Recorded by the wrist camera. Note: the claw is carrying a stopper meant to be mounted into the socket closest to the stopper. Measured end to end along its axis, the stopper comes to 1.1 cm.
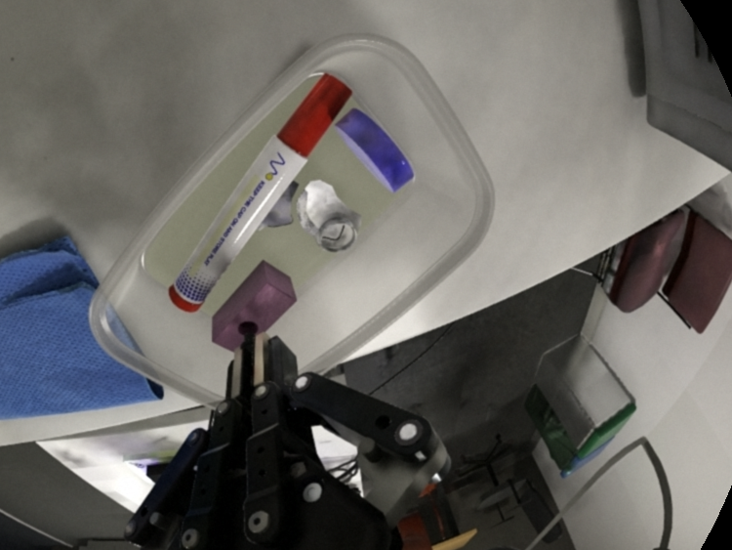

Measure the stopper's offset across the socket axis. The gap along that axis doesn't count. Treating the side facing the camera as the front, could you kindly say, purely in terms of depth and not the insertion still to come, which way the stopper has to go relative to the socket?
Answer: Toward the back

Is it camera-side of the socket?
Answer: Yes.
